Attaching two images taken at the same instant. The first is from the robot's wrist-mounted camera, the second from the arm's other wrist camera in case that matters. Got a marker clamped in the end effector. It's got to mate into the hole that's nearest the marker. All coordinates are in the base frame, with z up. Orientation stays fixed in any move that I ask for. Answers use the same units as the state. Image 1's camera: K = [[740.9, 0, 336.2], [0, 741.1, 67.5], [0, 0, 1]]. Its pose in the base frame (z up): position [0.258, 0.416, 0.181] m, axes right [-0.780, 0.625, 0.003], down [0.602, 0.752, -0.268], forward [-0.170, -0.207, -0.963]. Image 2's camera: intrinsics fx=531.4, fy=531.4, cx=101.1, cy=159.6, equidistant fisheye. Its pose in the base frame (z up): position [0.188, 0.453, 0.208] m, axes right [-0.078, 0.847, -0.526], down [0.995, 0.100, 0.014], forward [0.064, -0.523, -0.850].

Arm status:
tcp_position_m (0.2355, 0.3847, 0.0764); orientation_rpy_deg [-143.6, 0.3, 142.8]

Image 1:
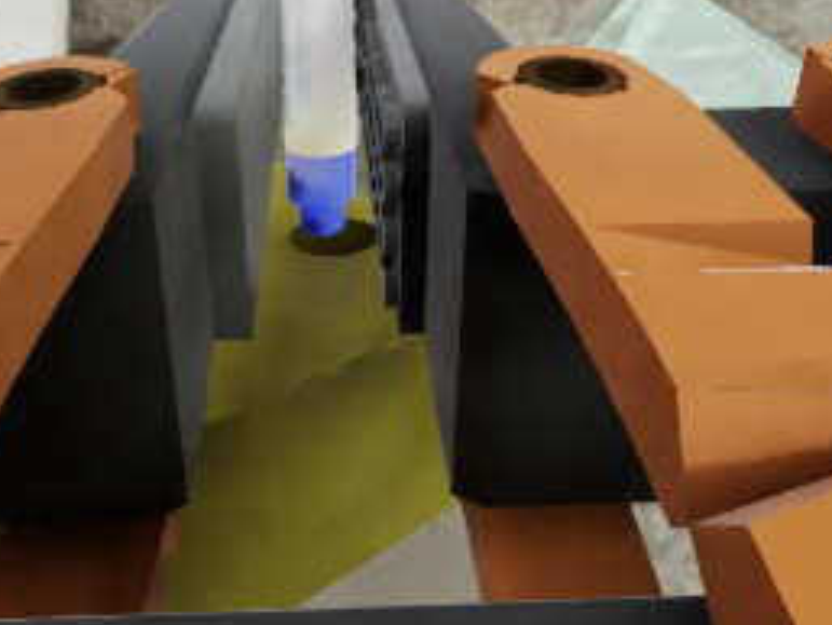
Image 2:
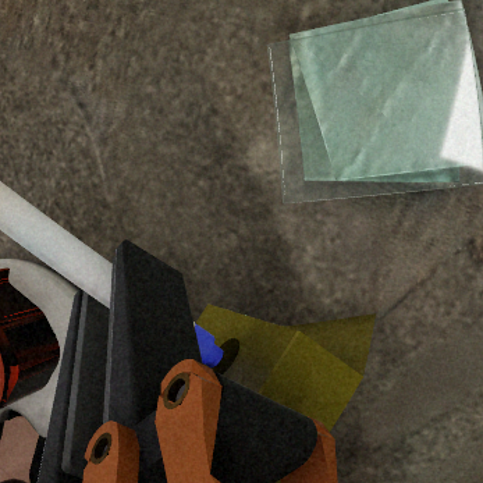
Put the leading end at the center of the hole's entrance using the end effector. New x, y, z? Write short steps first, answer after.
Now at (0.2355, 0.3847, 0.0764)
Move by (-0.0005, 0.0021, -0.0006)
x: 0.2355 - 0.0005 = 0.2350
y: 0.3847 + 0.0021 = 0.3868
z: 0.0764 - 0.0006 = 0.0758
So: (0.2350, 0.3868, 0.0758)

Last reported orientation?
[-143.6, 0.3, 142.8]
